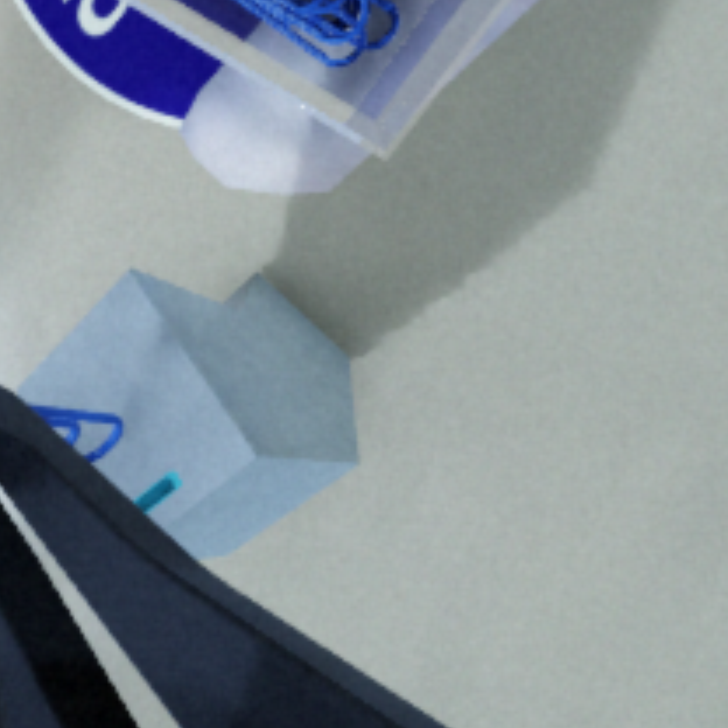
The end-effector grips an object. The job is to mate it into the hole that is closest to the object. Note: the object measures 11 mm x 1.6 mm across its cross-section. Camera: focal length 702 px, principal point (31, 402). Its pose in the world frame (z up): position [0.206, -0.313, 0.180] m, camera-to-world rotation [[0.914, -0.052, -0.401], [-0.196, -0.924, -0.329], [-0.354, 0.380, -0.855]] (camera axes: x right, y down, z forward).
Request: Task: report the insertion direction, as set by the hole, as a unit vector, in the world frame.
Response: [0.33, -0.46, -0.83]

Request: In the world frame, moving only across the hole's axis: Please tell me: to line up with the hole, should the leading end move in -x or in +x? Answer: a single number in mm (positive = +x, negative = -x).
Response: 3.7

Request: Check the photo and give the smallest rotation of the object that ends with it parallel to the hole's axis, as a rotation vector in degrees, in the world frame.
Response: [-1, 0, 0]

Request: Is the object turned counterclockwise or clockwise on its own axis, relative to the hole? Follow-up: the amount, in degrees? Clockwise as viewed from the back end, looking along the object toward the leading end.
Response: 7 degrees counterclockwise

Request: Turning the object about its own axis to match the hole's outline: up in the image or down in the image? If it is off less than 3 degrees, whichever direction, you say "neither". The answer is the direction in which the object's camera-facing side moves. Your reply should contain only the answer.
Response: Down

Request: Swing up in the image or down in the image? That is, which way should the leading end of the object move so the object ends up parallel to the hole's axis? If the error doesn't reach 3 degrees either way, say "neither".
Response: neither

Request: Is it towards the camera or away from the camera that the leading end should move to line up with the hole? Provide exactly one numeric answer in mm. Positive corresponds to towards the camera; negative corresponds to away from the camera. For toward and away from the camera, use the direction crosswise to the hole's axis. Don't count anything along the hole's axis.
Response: 4.3

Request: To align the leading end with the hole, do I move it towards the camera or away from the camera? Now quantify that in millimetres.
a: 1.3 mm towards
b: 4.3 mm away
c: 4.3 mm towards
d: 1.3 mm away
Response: c
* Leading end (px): (114, 442)
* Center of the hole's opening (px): (145, 502)
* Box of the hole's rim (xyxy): [119, 477, 173, 527]
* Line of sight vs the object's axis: 37 degrees
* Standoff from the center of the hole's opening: 2.6 mm
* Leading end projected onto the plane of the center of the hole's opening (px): (123, 443)
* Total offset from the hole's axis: 10.1 mm
